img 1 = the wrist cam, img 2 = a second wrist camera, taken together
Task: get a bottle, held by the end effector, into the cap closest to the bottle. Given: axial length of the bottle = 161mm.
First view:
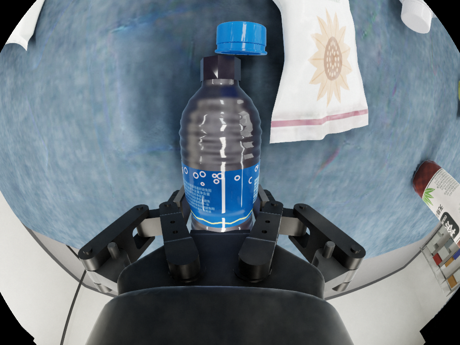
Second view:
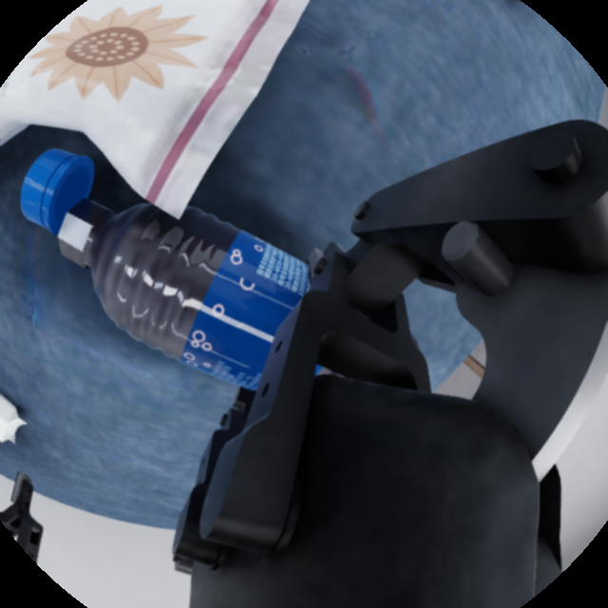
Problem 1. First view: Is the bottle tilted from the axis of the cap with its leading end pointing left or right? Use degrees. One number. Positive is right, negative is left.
-1
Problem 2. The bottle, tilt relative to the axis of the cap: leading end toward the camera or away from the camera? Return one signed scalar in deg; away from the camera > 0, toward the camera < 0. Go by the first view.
11
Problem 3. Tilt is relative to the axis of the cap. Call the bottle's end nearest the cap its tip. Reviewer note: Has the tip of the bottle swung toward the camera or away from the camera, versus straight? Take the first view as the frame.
The tip has swung 11° away from the camera.
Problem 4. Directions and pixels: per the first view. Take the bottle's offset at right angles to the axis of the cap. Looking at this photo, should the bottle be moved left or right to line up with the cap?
It should be moved right.
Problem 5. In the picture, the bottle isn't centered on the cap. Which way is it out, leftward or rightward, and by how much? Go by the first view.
Leftward, 13.0 mm
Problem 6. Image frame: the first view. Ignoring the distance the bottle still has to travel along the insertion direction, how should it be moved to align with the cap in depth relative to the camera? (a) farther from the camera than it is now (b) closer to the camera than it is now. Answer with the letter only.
b
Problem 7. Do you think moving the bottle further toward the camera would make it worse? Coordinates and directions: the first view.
No
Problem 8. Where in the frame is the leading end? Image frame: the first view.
(220, 59)
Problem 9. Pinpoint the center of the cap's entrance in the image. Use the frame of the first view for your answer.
(240, 52)
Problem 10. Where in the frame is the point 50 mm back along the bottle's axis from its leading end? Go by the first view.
(220, 132)
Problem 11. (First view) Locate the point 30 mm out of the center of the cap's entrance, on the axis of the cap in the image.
(239, 97)
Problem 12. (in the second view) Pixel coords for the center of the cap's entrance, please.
(72, 196)
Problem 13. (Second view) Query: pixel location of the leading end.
(78, 227)
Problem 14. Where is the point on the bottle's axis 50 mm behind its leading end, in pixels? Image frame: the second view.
(171, 276)
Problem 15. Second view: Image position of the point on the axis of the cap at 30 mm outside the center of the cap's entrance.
(131, 220)
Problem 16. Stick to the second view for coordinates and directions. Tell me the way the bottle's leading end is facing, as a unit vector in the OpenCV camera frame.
[-0.85, -0.42, -0.31]
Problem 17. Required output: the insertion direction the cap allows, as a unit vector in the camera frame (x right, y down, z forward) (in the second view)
[-0.81, -0.34, -0.48]
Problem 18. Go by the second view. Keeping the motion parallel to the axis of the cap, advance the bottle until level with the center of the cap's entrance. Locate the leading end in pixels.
(69, 223)
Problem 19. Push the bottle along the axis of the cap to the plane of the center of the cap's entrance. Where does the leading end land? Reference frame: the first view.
(220, 52)
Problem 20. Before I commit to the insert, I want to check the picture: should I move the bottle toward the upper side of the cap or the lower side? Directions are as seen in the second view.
Move it toward the upper side in the picture.
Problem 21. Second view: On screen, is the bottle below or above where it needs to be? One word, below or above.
below
